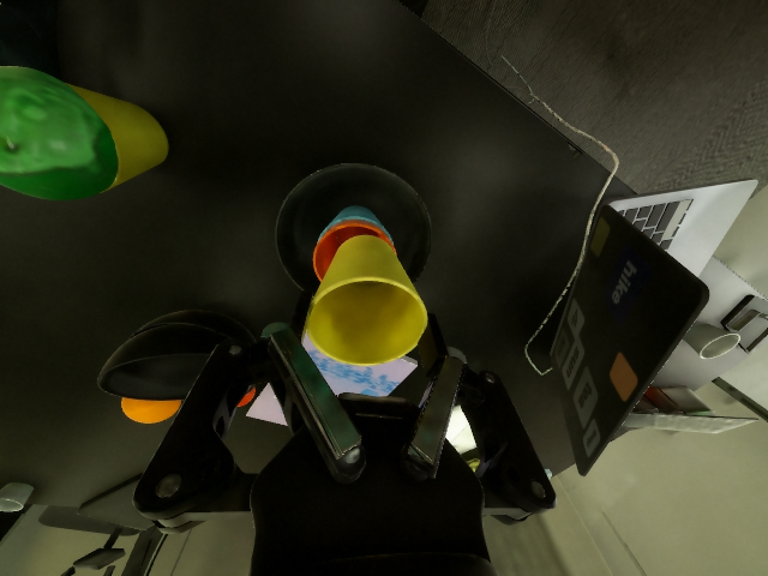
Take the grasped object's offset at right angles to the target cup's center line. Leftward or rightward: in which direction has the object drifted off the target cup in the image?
Rightward
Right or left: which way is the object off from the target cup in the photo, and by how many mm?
Right, 8.9 mm
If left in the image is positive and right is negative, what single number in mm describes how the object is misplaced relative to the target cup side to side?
-8.9 mm
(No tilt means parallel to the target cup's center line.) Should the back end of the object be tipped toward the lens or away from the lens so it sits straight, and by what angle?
Toward the lens, 4°
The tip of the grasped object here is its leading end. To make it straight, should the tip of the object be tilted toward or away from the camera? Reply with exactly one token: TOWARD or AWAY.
AWAY
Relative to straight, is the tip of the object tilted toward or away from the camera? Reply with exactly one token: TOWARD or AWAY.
TOWARD
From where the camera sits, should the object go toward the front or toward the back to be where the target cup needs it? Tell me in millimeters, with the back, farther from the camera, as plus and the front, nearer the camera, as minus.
+5.0 mm
